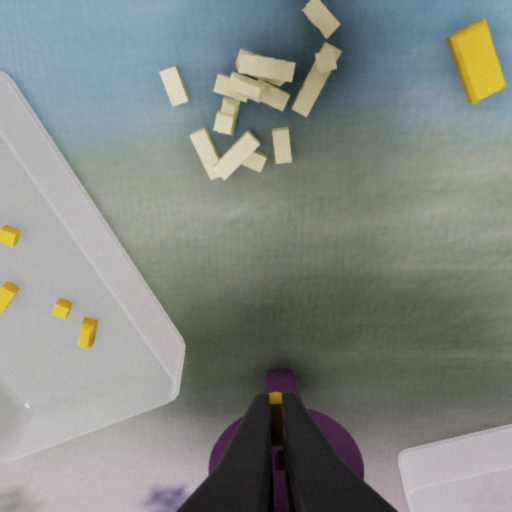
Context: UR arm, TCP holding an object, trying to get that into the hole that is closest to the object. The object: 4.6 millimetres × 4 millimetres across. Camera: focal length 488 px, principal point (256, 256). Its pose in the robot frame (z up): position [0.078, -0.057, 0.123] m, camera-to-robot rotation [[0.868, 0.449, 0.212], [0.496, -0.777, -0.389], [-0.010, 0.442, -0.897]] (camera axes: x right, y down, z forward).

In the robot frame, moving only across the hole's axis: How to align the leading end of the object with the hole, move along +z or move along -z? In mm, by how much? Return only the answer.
-z, 5.2 mm
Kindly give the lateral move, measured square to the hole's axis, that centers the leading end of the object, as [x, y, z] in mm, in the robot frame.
[1.5, 1.0, -5.2]
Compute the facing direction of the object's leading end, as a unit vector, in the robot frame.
[0.54, -0.84, 0.02]
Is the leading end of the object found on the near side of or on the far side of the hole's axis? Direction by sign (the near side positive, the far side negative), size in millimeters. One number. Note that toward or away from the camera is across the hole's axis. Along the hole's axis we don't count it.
5.2
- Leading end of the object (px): (277, 437)
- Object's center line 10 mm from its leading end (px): (275, 403)
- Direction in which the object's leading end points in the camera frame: [0.05, 0.90, 0.42]
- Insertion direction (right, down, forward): [0.05, 0.90, 0.44]
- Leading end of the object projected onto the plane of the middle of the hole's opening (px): (278, 477)
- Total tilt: 1°
